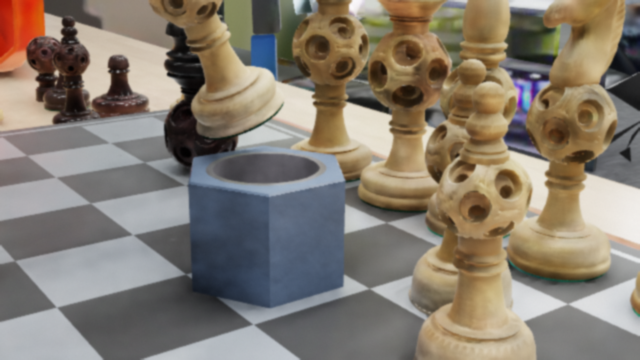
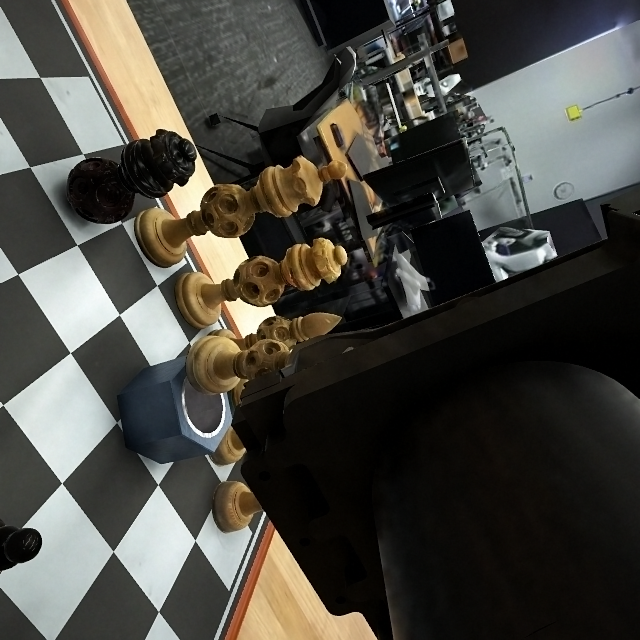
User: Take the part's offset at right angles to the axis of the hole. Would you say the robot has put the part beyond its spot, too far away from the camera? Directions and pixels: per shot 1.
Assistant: Yes

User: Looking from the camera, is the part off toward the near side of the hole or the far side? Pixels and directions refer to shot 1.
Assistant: Far side

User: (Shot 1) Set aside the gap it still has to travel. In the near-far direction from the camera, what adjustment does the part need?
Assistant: Move it nearer the camera.

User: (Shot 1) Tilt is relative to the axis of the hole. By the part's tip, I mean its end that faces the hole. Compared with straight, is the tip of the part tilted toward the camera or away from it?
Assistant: The tip is tilted 12° away from the camera.

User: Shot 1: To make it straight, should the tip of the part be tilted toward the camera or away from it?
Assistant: The tip should be tilted 12° toward the camera.

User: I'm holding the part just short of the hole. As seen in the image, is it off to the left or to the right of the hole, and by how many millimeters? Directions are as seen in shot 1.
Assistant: To the left, 7 mm

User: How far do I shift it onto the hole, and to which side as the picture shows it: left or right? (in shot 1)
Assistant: 7 mm to the right

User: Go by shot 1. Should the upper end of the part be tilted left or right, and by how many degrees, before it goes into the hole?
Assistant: Right, 20 degrees
